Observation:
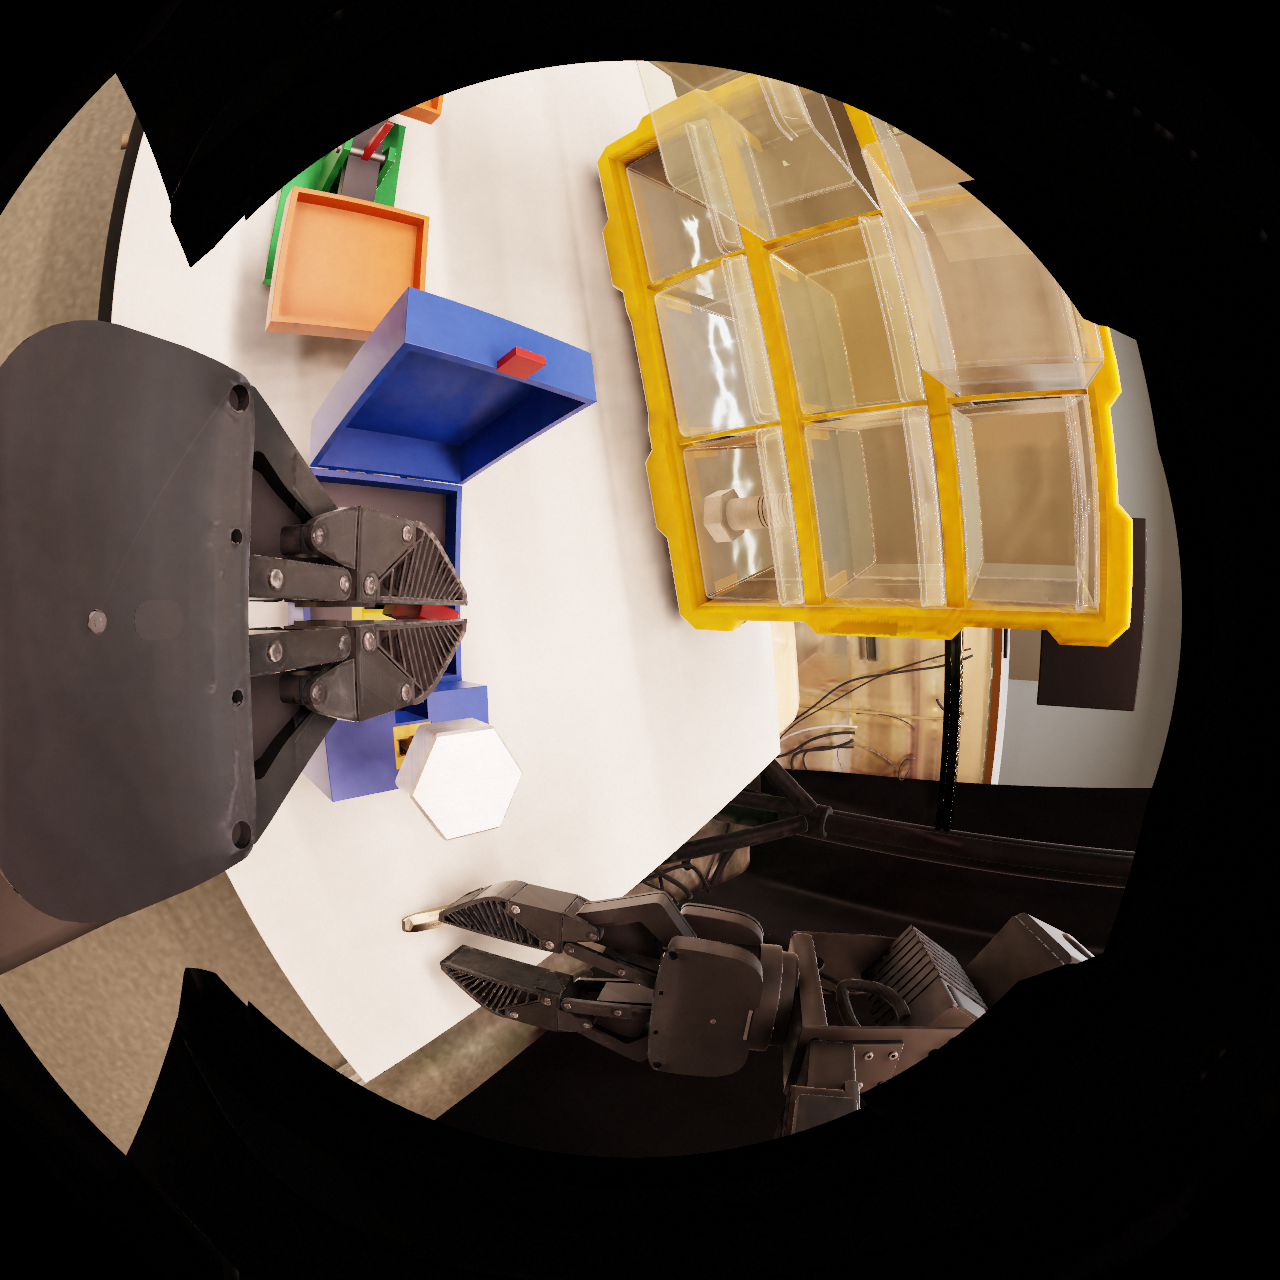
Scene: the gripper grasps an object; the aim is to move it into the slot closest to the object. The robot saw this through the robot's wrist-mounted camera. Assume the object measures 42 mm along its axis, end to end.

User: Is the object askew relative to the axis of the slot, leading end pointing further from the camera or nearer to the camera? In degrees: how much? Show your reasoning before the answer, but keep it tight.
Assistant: If it were straight, the object would be seen about 24° from end-on
It's seen about 23° from end-on
Its back end leans 24 - 23 = 1° nearer to the camera, so its leading end points further from the camera
Answer: Further, 1 deg
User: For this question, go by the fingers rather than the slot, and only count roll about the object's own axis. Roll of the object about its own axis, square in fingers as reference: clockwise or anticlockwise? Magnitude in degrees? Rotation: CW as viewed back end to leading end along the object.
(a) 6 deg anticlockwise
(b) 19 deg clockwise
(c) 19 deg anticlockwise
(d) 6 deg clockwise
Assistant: b
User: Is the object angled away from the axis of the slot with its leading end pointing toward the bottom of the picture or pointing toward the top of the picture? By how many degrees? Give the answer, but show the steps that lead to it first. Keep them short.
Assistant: Leading end at [394, 613]
30 mm back along its center line: [425, 614]
If it were straight, that would be at [427, 613]
The difference has a component of 0.5 px toward the bottom of the picture
At about 2.71 px/mm, that's 0.5 / 2.71 = 0.2 mm
Its back end leans asin(0.2 / 30) = 0° that way
Answer: 0 deg
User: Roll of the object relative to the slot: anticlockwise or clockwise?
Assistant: Clockwise
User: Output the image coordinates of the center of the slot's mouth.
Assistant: [378, 602]
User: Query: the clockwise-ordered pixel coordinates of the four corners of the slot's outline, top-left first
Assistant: [363, 594], [392, 593], [392, 611], [363, 611]
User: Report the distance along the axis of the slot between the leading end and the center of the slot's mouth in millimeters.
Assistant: 18.8 mm
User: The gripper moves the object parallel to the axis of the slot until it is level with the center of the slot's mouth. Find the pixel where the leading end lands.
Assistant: [378, 613]
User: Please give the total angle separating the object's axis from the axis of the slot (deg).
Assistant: 1 deg
